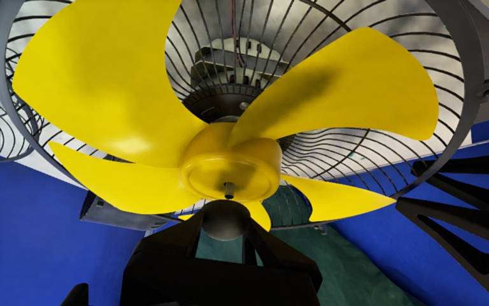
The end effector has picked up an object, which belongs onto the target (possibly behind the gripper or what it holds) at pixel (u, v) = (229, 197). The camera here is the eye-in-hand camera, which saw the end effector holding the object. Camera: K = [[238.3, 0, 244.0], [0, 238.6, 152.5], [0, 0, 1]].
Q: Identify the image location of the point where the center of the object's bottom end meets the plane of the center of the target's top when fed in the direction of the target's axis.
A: (226, 200)

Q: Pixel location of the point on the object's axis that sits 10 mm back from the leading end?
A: (223, 228)

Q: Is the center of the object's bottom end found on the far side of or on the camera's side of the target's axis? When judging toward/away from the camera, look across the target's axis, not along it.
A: far side

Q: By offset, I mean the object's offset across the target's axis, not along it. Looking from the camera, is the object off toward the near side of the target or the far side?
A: Far side

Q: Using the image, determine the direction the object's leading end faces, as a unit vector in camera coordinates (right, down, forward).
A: [0.03, -0.64, 0.77]

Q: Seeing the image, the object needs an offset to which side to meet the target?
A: The right

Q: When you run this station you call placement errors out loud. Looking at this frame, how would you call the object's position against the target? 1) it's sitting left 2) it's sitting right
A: 1

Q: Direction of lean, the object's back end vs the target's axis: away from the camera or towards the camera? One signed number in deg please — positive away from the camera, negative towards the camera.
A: -15.7

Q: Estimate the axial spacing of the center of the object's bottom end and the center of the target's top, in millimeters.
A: 11.8

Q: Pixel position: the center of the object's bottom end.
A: (225, 216)
